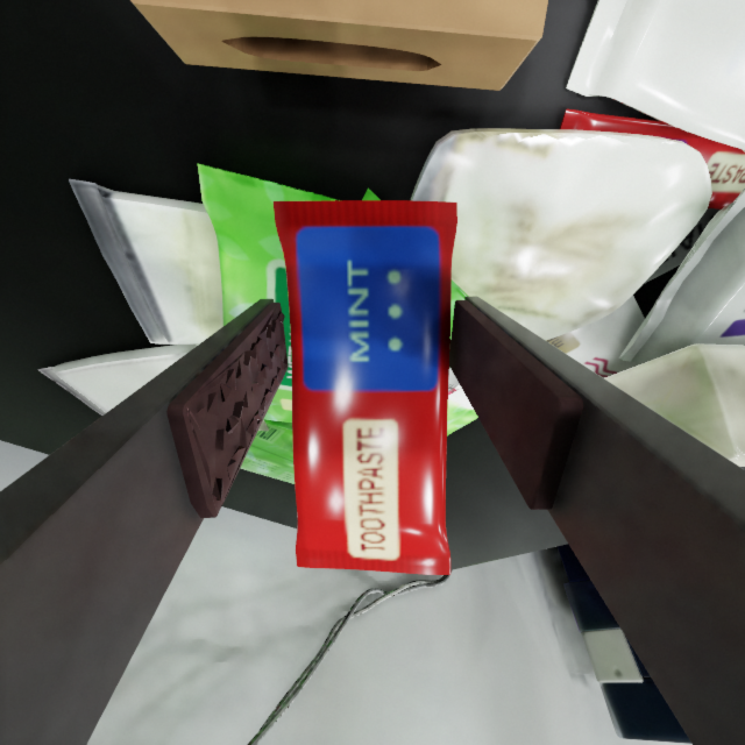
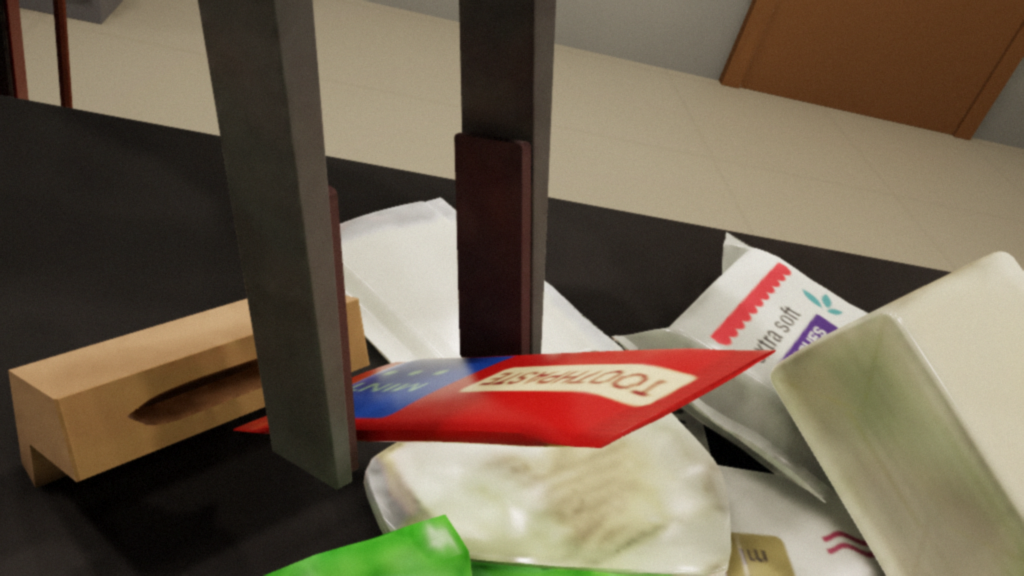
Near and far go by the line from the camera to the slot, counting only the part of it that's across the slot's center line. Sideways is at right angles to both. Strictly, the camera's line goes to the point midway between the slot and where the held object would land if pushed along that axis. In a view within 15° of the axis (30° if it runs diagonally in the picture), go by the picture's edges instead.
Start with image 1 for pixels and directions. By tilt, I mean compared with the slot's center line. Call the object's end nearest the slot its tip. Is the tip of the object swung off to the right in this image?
No.
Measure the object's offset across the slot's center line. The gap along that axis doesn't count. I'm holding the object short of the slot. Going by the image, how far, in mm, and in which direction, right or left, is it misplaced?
9 mm, right
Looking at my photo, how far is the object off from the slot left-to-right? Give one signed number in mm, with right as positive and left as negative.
+9 mm
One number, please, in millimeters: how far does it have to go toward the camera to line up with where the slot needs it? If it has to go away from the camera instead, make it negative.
-1 mm
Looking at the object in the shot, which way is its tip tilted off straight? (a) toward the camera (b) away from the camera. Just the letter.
b
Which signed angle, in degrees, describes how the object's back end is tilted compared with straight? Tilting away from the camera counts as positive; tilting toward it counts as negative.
-11°
